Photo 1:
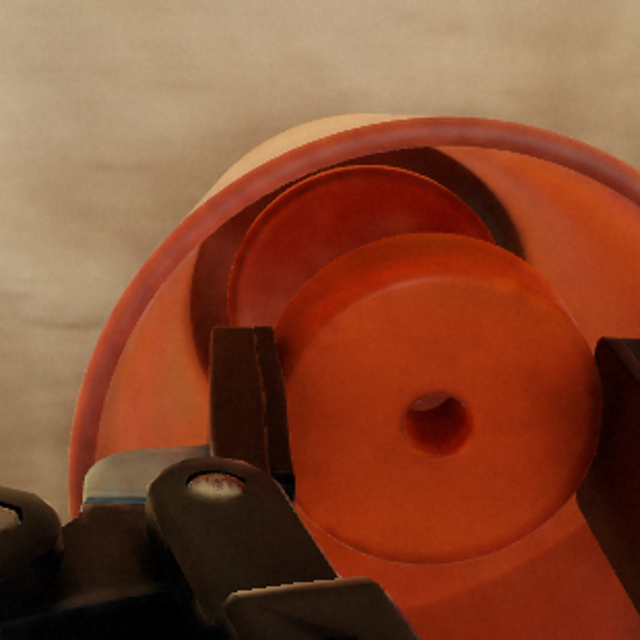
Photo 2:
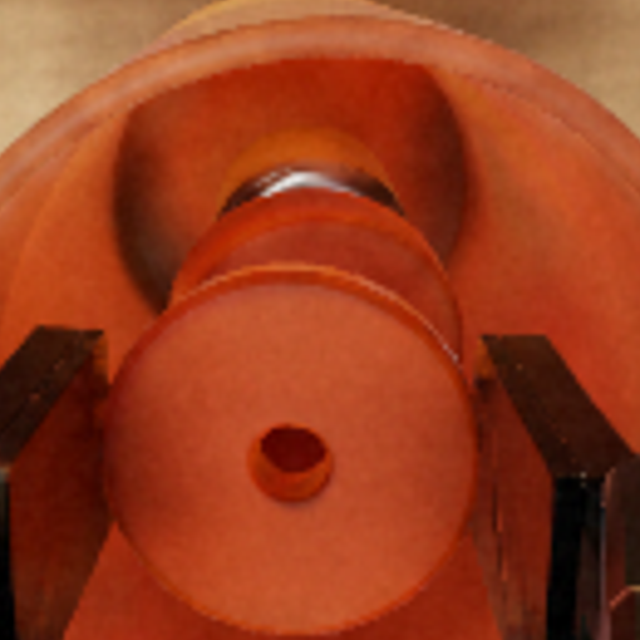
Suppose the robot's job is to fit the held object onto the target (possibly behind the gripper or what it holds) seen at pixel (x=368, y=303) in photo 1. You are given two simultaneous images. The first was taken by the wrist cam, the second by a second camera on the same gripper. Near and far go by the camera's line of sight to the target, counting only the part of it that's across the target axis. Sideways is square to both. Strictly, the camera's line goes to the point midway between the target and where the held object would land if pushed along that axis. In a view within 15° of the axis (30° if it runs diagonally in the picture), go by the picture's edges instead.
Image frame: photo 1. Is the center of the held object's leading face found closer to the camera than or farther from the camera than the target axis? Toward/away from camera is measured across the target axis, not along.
Farther
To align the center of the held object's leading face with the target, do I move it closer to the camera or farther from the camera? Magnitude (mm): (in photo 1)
Closer, 3 mm
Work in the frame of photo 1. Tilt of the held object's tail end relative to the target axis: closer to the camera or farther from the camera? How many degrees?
Farther, 8°
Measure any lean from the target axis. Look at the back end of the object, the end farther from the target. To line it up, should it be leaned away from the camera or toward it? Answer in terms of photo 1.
Toward it
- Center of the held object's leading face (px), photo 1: (421, 382)
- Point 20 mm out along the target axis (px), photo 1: (383, 347)
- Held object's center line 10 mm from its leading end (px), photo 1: (436, 421)
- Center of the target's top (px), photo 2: (318, 355)
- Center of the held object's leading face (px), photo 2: (295, 437)
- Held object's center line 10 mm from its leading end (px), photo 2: (293, 472)
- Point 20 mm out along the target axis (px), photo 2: (327, 425)
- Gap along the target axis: 27 mm
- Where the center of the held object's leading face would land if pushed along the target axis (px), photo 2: (288, 340)
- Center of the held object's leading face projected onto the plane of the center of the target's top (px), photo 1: (397, 319)
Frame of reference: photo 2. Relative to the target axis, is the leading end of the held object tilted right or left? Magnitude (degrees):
Right, 2°
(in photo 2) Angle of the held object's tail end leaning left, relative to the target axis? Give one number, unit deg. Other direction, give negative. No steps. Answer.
2
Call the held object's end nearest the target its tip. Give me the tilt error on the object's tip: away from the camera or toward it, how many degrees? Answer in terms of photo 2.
Away from the camera, 7°
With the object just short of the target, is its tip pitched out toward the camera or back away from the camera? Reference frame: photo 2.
Back away from the camera
